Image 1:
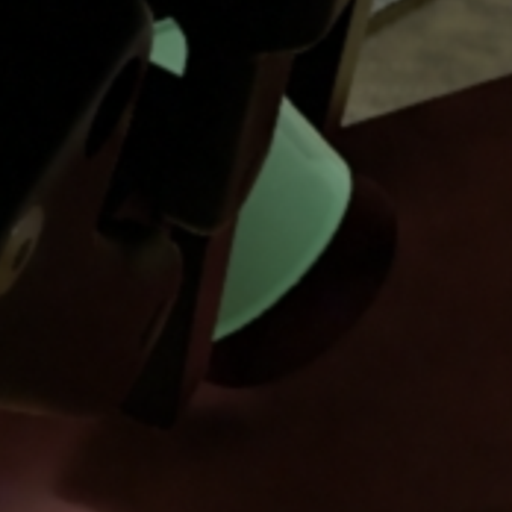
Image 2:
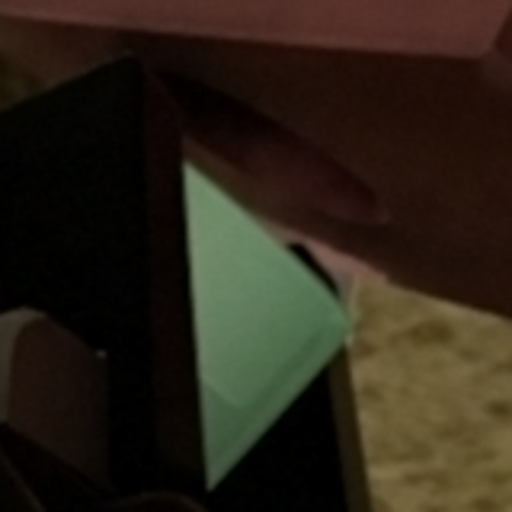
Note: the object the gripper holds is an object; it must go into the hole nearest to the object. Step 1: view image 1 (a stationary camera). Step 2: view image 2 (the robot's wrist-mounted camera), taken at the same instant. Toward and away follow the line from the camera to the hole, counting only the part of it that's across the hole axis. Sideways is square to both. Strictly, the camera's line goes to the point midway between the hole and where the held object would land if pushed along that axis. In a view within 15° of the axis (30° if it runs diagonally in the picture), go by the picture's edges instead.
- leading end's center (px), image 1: (255, 252)
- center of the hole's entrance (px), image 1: (285, 277)
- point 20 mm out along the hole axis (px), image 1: (162, 153)
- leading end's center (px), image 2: (250, 235)
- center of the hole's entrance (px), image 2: (256, 149)
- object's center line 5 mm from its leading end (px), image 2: (211, 277)
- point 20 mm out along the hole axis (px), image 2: (139, 342)
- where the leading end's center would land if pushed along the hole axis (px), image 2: (289, 168)
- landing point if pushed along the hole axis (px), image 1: (297, 294)
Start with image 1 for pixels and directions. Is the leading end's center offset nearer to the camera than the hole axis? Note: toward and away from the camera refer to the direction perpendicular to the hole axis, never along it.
yes
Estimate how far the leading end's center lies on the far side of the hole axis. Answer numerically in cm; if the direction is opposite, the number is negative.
-0.33
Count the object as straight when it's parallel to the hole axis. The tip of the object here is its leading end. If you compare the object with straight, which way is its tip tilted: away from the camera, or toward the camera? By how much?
Toward the camera, 13 degrees
